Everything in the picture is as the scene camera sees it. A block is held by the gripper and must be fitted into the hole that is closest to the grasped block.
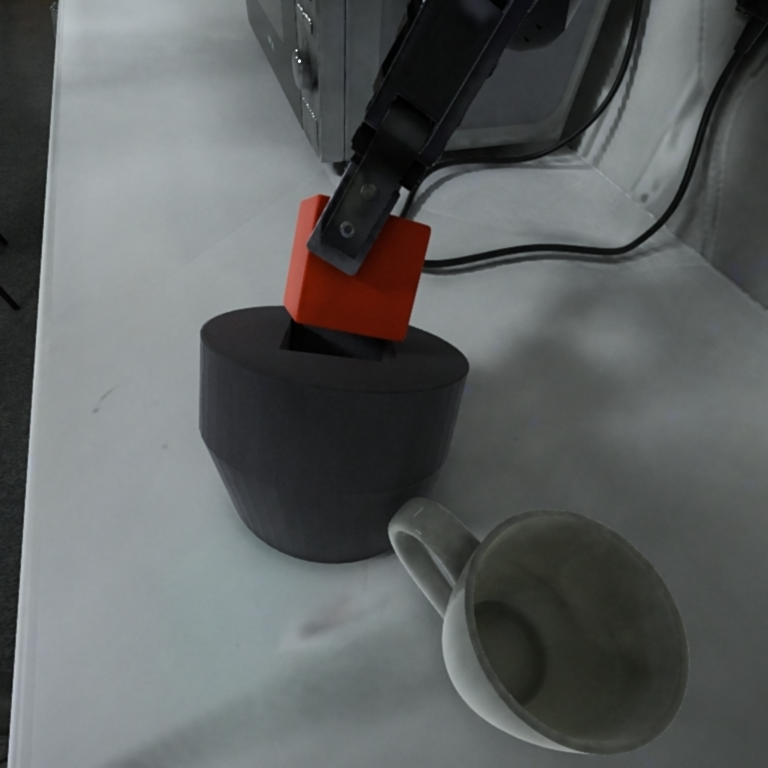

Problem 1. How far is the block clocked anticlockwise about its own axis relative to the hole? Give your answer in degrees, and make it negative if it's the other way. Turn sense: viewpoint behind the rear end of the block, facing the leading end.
12

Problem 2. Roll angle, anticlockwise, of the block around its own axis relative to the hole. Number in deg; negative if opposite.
12

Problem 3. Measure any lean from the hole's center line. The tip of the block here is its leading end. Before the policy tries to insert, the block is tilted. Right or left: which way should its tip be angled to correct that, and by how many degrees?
Right, 5 degrees

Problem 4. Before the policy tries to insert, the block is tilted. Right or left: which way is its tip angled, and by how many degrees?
Left, 5 degrees

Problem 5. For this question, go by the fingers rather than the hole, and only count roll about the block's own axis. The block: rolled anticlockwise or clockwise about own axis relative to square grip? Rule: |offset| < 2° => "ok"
Anticlockwise

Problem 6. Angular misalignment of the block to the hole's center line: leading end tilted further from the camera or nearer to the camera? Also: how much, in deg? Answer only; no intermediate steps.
Nearer, 7°

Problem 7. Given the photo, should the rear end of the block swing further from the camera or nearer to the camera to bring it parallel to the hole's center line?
Nearer
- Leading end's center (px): [339, 322]
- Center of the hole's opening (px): [340, 338]
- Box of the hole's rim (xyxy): [278, 318, 399, 364]
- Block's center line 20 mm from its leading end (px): [348, 280]
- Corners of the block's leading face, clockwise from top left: [282, 304], [373, 322], [404, 343], [295, 323]
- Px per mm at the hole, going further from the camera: 0.6
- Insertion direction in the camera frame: [-0.16, 0.92, 0.36]
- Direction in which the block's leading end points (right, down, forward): [-0.23, 0.94, 0.24]
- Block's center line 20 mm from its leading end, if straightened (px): [345, 279]
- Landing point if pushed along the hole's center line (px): [337, 337]
